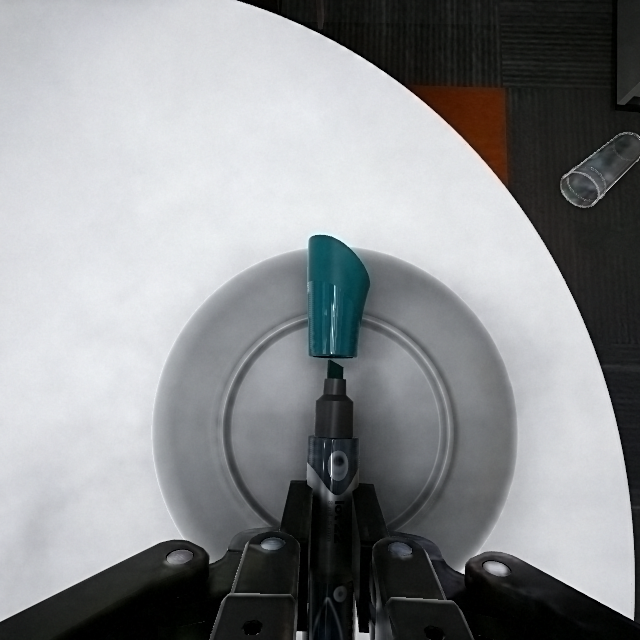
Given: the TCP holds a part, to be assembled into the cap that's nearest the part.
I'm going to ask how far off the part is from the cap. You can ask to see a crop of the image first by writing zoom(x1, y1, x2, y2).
zoom(260, 340, 400, 480)
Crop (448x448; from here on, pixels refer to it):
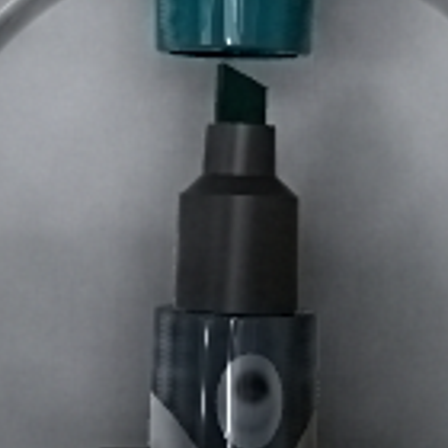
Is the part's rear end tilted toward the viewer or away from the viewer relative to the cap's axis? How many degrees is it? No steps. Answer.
toward, 3°
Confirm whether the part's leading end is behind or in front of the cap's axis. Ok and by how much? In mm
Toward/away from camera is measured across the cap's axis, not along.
Hard to tell from this view: somewhere between 17.0 mm in front and 6.0 mm behind. A closer look or another angle would help.
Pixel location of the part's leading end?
(234, 64)
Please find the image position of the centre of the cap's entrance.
(233, 54)
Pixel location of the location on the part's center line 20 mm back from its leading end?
(228, 265)
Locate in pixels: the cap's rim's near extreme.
(233, 50)
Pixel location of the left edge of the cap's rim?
(167, 52)
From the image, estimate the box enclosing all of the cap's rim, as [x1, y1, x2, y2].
[168, 50, 298, 58]
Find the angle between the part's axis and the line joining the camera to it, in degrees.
84°
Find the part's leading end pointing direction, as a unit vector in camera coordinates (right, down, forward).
[0.03, -0.98, 0.19]
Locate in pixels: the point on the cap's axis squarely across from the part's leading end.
(232, 66)
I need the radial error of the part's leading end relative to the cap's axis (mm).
2.9 mm
